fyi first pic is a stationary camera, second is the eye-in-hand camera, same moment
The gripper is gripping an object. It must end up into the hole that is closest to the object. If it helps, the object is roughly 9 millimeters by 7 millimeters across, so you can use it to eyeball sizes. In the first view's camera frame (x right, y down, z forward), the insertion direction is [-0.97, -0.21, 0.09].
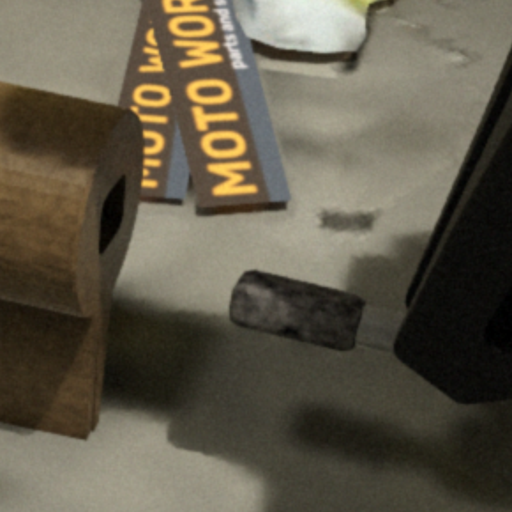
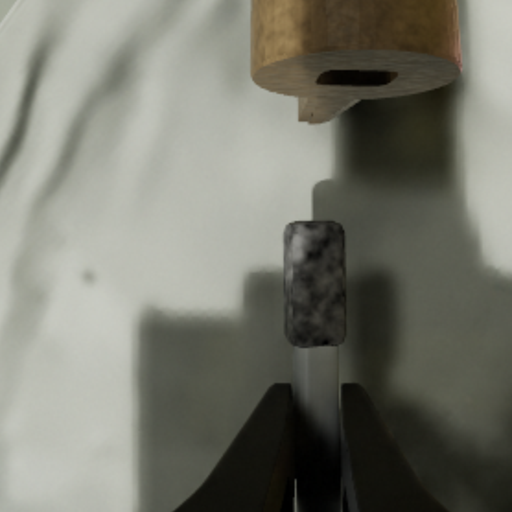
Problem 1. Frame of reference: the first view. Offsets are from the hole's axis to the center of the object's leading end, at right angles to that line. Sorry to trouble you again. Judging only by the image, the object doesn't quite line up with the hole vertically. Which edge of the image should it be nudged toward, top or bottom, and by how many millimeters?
Top, 8.0 mm

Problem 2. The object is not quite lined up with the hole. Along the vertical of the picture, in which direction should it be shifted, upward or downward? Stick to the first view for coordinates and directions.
Upward

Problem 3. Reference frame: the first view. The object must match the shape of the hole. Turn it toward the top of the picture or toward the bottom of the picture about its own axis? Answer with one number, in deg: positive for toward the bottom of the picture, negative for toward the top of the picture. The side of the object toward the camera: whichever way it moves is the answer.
9

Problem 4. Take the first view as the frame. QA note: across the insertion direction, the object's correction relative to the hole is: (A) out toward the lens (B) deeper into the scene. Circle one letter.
B

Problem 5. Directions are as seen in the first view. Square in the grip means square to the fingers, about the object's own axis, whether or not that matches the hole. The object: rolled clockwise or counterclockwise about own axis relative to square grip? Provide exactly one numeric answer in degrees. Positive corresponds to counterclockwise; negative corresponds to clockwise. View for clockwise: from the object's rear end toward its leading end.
-19

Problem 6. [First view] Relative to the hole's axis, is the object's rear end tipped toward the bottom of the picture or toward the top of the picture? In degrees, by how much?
Down, 1°

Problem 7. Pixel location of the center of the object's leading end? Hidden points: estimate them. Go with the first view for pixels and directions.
(234, 294)

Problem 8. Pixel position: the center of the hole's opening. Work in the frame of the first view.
(112, 214)

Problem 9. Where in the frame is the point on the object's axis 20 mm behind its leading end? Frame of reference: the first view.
(362, 325)

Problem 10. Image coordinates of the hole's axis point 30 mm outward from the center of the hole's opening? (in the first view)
(299, 255)

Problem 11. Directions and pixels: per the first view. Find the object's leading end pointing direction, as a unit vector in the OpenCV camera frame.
[-0.97, -0.22, 0.09]

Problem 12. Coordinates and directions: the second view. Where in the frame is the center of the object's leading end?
(313, 220)

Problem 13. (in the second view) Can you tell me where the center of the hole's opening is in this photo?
(356, 78)

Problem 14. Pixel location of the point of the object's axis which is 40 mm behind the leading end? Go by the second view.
(317, 464)

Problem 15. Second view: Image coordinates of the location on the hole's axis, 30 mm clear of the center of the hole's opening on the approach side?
(362, 272)

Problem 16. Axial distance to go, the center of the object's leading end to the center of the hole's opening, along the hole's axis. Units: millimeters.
21.8 mm

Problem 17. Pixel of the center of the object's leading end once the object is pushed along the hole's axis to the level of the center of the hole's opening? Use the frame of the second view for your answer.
(310, 85)

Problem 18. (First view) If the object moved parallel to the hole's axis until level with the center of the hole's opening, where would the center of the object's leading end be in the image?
(96, 264)
